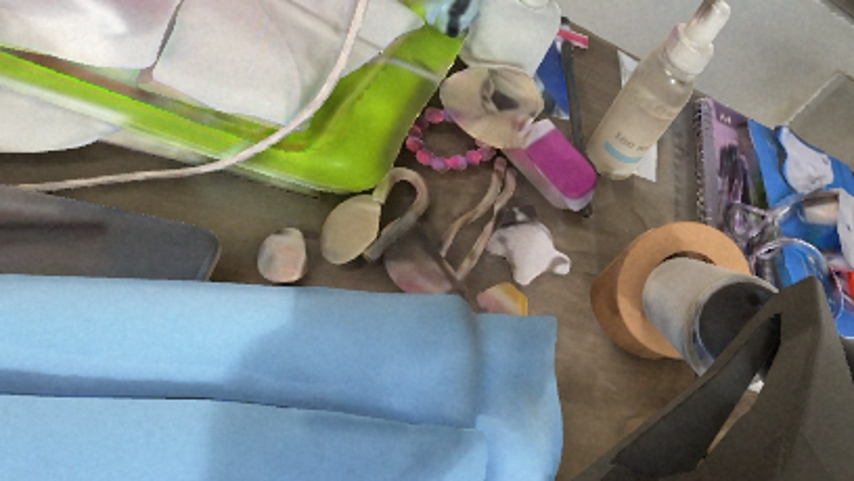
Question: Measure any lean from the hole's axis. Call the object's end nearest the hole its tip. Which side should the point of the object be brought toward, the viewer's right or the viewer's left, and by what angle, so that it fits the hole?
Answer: The viewer's right, 3.3°
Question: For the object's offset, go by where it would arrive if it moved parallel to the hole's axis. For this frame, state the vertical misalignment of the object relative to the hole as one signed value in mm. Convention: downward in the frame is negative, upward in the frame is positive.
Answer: -2.7 mm
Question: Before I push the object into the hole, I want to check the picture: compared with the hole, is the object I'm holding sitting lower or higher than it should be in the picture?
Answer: lower
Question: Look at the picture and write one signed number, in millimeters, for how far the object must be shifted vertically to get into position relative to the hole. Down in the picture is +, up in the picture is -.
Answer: -2.7 mm
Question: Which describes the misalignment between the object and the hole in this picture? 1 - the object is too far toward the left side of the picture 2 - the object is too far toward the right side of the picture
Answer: 1
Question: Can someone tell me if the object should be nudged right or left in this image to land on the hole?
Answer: It should be nudged right.
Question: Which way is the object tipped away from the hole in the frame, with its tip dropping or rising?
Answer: rising
